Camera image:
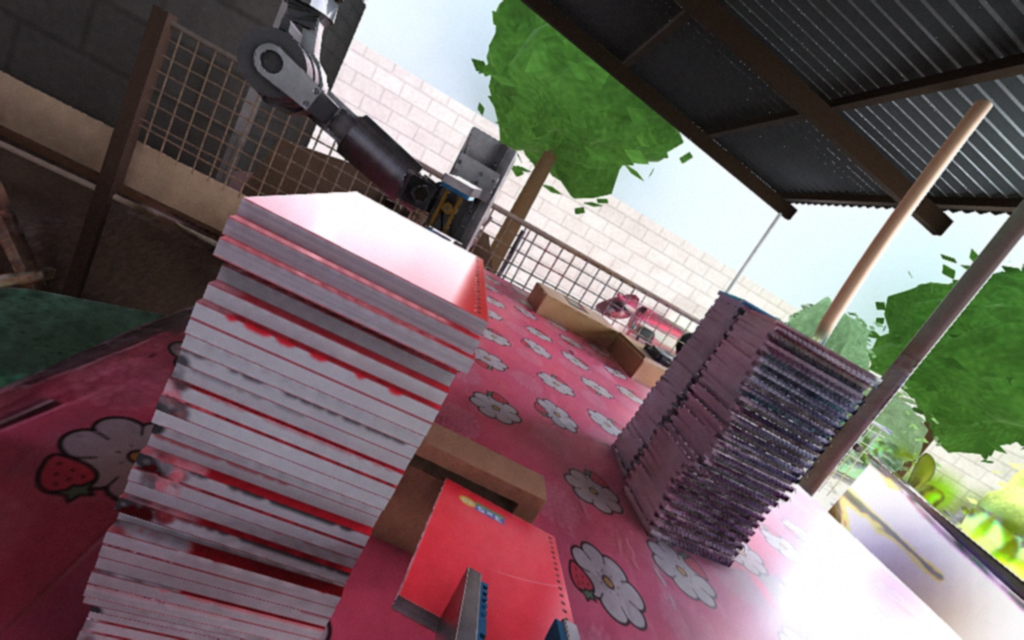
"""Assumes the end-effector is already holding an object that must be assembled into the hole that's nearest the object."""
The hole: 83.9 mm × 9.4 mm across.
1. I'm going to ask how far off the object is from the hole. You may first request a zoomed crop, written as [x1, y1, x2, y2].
[320, 310, 650, 640]
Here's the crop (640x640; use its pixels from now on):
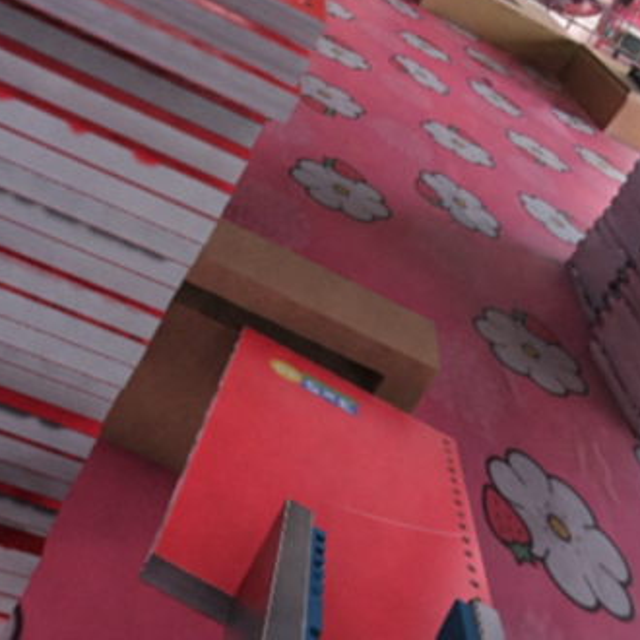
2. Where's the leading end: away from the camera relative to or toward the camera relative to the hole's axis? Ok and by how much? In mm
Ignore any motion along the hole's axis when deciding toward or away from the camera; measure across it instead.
Away, 5 mm
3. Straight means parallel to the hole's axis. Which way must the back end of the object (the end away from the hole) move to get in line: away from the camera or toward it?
Away from the camera
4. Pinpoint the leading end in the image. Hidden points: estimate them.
(345, 390)
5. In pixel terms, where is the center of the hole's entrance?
(275, 336)
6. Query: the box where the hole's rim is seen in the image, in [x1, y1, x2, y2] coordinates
[162, 274, 385, 395]
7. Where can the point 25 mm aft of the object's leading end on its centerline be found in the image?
(344, 423)
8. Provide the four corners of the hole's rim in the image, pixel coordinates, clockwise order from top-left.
(174, 274), (385, 376), (372, 395), (162, 295)
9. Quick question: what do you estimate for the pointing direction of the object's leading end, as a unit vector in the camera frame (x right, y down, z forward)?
[-0.01, 0.02, 1.00]
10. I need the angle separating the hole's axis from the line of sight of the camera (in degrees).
35°
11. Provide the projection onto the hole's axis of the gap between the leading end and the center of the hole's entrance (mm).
19 mm
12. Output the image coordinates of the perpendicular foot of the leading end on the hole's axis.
(269, 369)
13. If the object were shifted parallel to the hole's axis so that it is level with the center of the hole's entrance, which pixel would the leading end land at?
(347, 355)
